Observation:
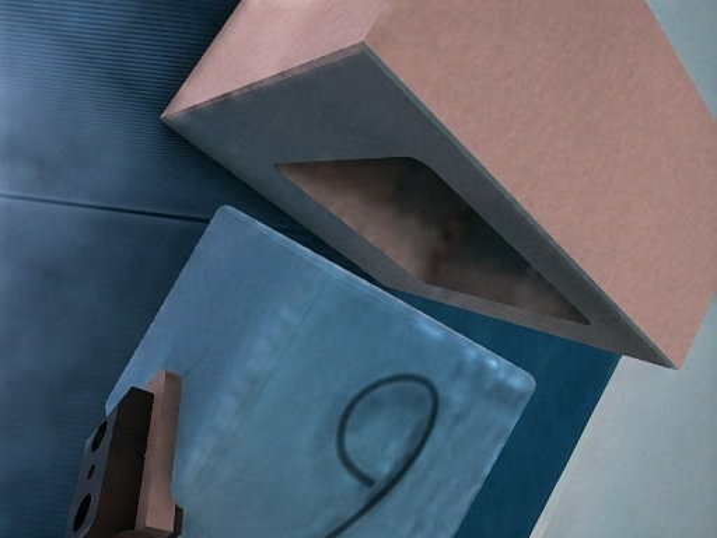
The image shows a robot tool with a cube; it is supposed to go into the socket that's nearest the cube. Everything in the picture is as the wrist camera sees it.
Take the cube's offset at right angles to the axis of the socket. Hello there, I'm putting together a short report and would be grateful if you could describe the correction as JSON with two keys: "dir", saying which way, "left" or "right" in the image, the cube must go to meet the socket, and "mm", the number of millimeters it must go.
{"dir": "right", "mm": 6}
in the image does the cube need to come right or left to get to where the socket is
right
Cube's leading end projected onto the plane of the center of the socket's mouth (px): (405, 221)
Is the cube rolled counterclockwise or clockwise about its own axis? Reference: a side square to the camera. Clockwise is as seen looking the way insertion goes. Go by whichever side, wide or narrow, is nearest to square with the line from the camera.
Clockwise
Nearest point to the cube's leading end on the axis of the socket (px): (386, 298)
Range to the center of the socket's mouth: 16.1 cm
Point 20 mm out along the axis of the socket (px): (385, 300)
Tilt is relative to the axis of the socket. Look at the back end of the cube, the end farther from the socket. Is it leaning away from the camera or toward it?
Away
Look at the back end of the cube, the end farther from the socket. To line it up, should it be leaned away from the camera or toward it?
Toward it
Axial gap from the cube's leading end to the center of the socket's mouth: 20 mm
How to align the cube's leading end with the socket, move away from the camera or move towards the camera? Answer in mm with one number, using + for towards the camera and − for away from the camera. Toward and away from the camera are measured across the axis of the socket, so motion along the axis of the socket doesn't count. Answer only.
-8
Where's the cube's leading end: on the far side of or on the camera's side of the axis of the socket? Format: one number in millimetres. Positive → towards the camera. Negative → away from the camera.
8
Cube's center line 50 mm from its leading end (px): (276, 450)
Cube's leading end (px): (369, 283)
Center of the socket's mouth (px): (420, 239)
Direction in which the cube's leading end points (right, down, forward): [0.49, -0.87, 0.01]
